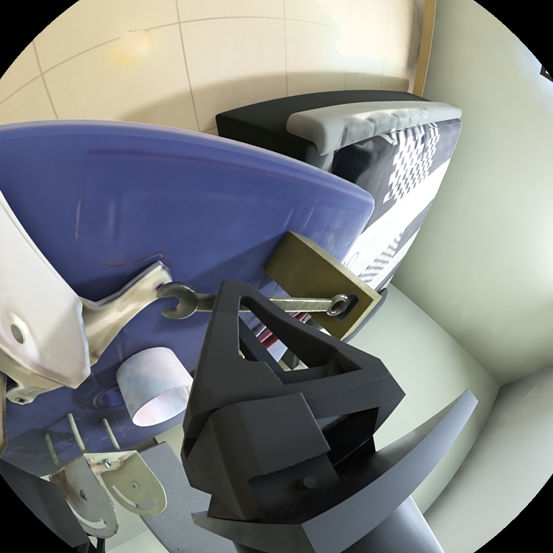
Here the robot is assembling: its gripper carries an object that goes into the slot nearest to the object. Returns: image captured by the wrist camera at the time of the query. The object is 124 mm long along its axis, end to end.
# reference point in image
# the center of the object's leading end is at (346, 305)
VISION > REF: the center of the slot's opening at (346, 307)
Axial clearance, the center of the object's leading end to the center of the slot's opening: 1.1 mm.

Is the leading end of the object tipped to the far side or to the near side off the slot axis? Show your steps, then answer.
Leading end at (346, 305)
50 mm back along its center line: (286, 305)
If it were straight, that would be at (318, 312)
The difference has a component of 33.6 px to the far side
At about 1.59 px/mm, that's 33.6 / 1.59 = 21.1 mm
Its rear end leans asin(21.1 / 50) = 25° that way, so its leading end points to the near side
Final answer: Near side
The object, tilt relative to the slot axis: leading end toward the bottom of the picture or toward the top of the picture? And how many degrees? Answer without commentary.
Down, 11 degrees
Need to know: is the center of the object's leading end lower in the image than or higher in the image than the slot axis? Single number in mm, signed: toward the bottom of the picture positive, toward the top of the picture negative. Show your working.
Leading end at (346, 305), slot at (346, 307)
Gap along the axis ≈ 1.1 mm
Pushed straight in, it lands at (346, 304)
Its miss has a component of 2.2 px toward the top of the picture
Scale that way ≈ 1.38 px/mm
Offset = 2.2 / 1.38 = 1.6 mm
Final answer: -1.6
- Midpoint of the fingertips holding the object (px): (230, 300)
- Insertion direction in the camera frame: [0.55, 0.03, 0.83]
